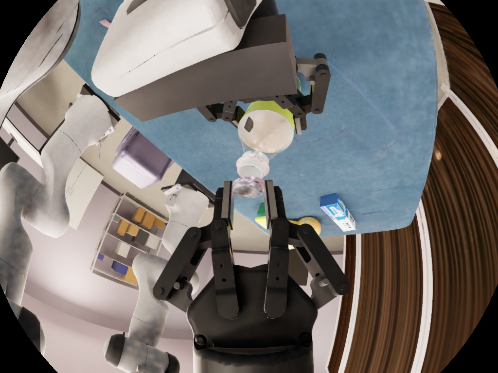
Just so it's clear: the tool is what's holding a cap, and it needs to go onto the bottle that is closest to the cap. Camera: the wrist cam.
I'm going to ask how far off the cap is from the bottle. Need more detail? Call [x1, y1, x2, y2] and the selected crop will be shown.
[190, 120, 290, 220]
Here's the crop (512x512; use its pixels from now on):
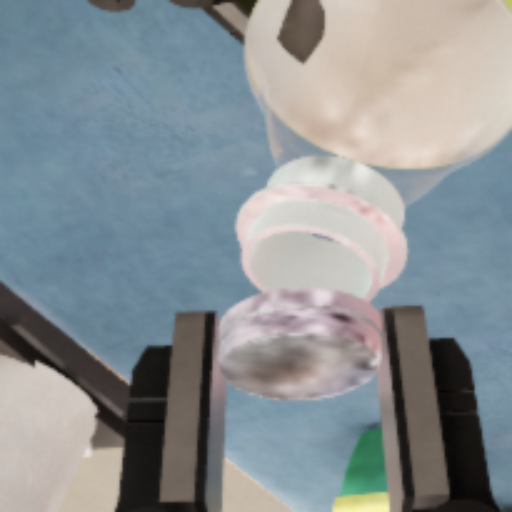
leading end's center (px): (301, 327)
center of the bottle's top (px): (309, 272)
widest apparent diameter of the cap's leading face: 164 px
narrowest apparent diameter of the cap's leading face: 77 px
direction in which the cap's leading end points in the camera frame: [-0.03, -0.89, 0.45]
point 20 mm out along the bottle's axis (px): (283, 369)
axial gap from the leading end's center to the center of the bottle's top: 9.0 mm
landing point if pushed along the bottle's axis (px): (312, 286)
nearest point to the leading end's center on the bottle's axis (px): (298, 314)
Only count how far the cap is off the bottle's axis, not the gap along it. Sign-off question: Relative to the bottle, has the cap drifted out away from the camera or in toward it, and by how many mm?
Out away from the camera, 3.8 mm
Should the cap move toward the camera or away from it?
toward
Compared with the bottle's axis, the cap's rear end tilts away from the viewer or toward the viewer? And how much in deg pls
away, 3°
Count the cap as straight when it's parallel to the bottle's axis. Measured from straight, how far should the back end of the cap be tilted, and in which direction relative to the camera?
3°, toward the camera
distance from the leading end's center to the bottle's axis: 3.9 mm
